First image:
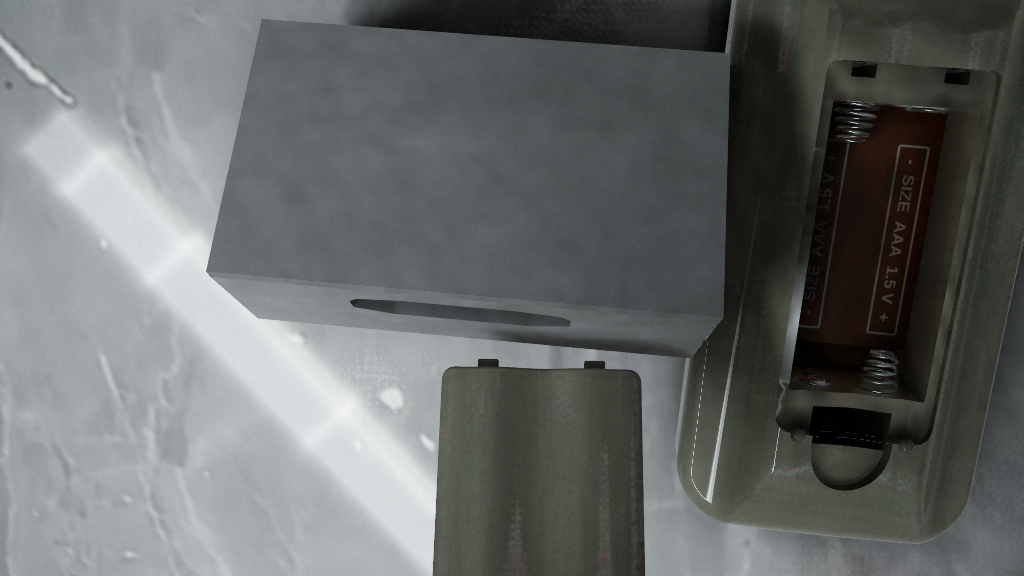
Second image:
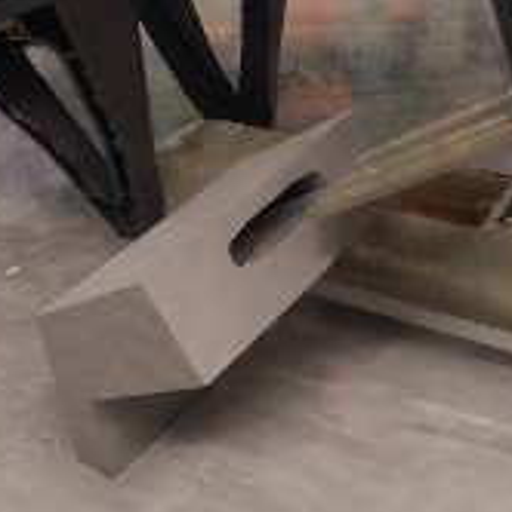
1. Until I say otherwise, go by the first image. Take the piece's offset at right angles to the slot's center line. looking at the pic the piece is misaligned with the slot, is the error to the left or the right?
to the right
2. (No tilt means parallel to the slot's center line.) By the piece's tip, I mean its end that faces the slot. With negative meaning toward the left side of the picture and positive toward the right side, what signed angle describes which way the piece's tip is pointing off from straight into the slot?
-4°
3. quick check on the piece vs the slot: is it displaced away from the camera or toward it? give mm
away from the camera, 0.8 mm
